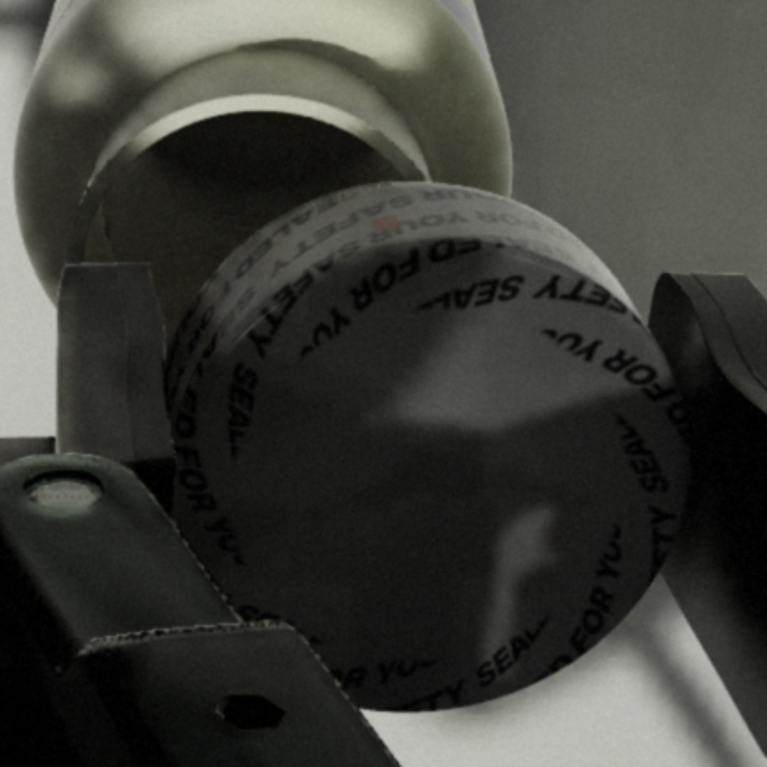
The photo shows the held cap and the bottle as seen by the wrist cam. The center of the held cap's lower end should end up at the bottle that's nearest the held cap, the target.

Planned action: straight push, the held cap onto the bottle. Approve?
Not yet. Tilt the held cap's back end 6.1 degrees to the left, pivoting on its leading end. Shift the held cap 10.4 mm to the left and 7.4 mm nearer to the camera. Then slide it straight on.
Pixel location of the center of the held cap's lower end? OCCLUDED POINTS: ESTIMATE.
(391, 394)
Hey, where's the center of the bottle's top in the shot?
(258, 282)
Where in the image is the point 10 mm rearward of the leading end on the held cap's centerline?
(411, 448)
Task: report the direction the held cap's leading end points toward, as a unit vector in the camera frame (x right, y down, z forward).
[-0.02, -0.42, 0.91]
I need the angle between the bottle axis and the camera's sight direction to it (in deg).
23.9
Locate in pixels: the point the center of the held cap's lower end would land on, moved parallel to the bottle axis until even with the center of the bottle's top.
(386, 354)
